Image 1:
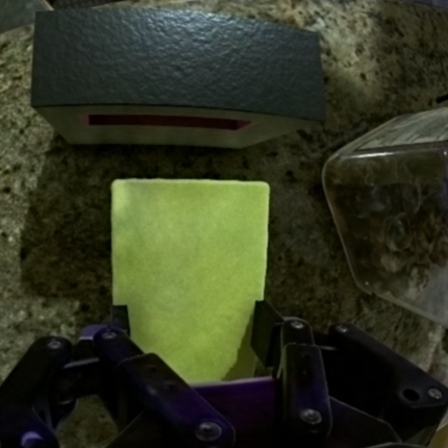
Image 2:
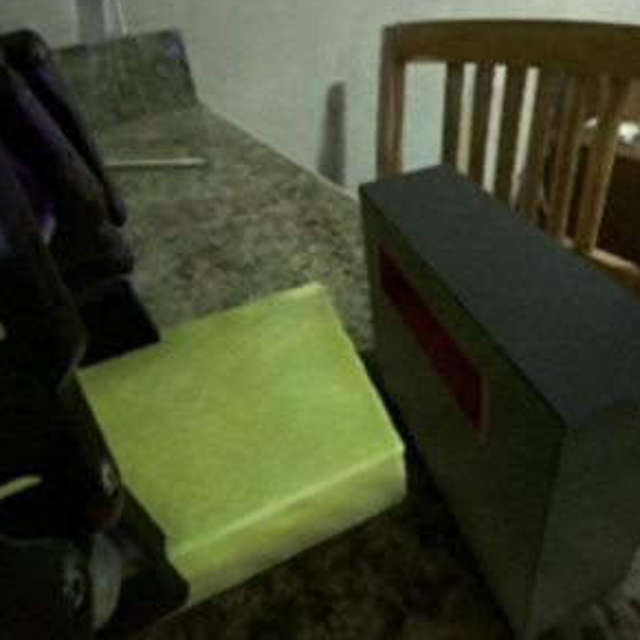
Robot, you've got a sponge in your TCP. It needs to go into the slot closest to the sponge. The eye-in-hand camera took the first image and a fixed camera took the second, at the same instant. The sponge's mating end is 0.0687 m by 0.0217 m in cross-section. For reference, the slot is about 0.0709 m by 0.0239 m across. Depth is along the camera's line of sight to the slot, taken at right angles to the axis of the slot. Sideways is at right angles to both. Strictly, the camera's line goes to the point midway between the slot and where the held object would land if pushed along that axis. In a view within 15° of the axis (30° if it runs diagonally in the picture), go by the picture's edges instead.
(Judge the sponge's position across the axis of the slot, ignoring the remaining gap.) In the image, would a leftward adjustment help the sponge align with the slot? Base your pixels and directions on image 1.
Yes
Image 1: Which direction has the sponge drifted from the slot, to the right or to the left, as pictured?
It has drifted to the right.
